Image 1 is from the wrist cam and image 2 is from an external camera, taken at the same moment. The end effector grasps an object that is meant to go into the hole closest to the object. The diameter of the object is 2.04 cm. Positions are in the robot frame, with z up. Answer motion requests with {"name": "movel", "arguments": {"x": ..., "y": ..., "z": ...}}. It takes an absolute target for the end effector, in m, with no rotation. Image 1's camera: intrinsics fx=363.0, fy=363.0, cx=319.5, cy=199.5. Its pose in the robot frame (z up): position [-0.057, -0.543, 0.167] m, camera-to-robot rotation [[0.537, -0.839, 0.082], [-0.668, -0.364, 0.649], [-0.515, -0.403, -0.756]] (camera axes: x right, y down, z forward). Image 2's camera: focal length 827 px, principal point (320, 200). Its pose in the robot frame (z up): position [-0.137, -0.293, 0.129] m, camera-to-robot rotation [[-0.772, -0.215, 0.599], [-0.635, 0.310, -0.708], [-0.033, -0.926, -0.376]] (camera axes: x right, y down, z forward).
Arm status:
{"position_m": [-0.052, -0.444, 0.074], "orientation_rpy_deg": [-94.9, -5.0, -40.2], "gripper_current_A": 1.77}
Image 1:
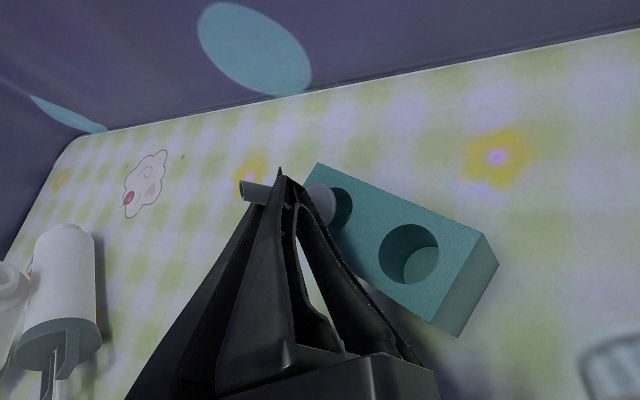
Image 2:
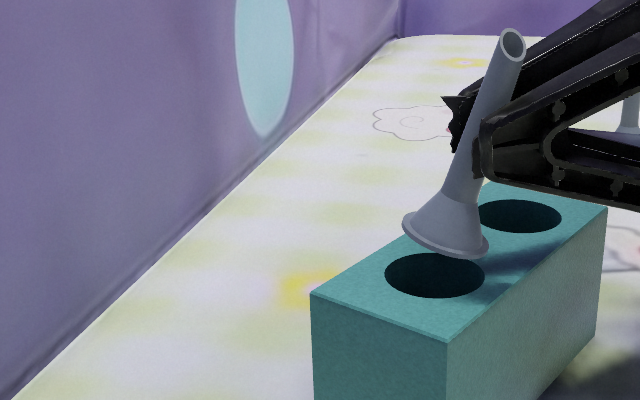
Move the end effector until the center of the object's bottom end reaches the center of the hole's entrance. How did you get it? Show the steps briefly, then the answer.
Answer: Now at [-0.052, -0.444, 0.074]
Move by [0.002, 0.000, -0.010]
x: -0.052 + 0.002 = -0.050
y: -0.444 + 0.000 = -0.444
z: 0.074 - 0.010 = 0.064
So: {"name": "movel", "arguments": {"x": -0.050, "y": -0.444, "z": 0.064}}
